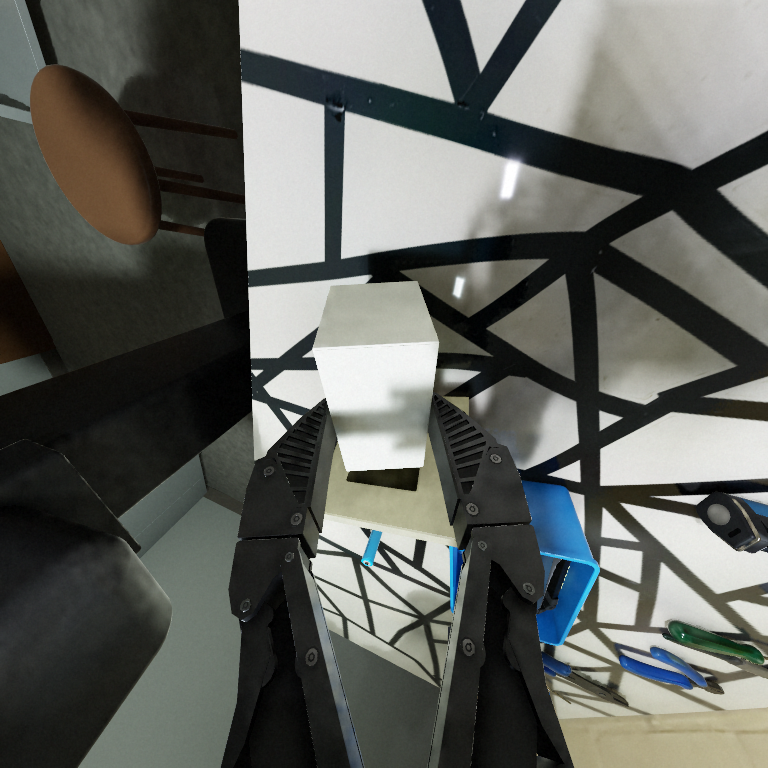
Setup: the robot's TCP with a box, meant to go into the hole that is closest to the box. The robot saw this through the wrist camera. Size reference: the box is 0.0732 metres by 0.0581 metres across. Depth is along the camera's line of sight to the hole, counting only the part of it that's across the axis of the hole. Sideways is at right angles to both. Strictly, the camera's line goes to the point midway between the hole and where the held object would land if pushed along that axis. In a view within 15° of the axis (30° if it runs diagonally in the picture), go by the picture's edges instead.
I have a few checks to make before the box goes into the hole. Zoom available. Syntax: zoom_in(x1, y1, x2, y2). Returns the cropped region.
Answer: zoom_in(230, 300, 510, 580)
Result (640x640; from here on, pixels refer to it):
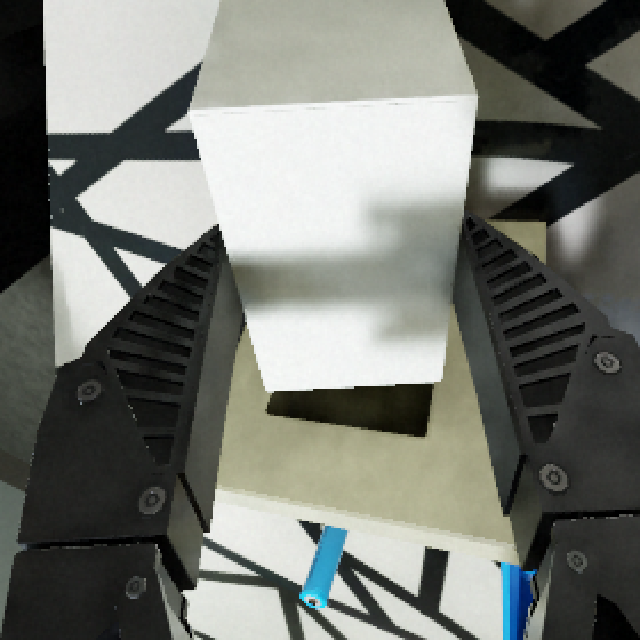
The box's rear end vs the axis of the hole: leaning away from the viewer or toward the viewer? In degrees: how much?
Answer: 1° away
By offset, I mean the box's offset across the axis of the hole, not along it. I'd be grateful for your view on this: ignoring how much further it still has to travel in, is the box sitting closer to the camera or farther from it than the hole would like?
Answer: farther
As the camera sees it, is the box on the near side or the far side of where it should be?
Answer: the far side
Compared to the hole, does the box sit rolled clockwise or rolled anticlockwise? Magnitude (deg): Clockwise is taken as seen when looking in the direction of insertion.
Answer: 16° anticlockwise
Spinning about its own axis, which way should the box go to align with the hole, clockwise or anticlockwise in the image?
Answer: It should go clockwise.
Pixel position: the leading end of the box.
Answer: [349, 297]
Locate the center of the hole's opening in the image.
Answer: [363, 328]
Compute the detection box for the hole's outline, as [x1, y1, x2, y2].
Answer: [264, 246, 451, 438]
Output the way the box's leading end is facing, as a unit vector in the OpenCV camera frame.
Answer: [0.04, 0.73, 0.68]
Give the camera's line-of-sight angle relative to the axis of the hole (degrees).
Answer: 31
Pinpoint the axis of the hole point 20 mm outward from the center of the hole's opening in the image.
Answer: [351, 303]
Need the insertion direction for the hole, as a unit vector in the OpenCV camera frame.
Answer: [0.24, 0.64, 0.73]
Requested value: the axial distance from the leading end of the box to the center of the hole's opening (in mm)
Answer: 19.8
